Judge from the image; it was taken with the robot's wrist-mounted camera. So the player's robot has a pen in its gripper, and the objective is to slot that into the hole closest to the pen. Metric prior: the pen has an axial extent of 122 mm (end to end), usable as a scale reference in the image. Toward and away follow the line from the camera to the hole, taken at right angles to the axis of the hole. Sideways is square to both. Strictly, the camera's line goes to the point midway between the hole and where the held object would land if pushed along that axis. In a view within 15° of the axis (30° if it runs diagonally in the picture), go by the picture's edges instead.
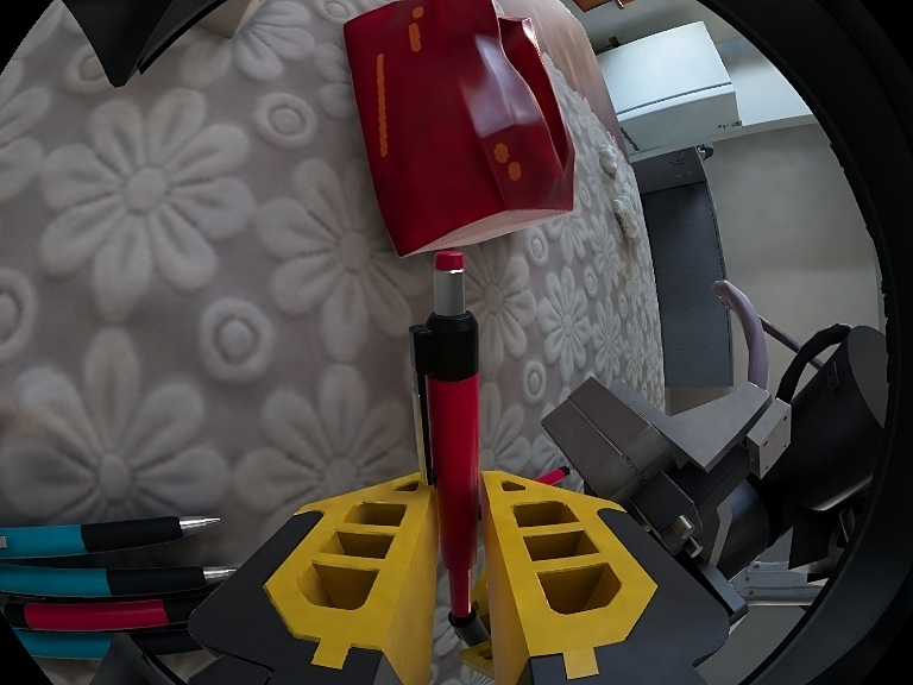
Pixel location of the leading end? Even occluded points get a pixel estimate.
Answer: (461, 609)
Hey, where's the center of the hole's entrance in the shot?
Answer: (462, 615)
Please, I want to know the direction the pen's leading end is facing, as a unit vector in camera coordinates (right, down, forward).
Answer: [0.03, 0.93, 0.36]
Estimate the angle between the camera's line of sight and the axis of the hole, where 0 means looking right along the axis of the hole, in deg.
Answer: 29°
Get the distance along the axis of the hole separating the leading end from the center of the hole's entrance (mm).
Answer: 2 mm
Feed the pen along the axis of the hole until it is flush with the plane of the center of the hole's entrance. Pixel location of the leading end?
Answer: (462, 611)
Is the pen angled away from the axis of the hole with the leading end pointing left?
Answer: Yes
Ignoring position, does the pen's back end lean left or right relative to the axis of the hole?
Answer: Right
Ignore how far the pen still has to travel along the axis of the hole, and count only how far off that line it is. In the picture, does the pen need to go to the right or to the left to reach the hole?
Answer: It needs to go to the left.
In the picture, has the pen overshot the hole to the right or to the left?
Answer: It has overshot to the right.
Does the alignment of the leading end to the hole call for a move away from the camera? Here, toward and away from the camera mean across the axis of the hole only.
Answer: No
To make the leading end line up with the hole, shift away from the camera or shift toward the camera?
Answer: Toward
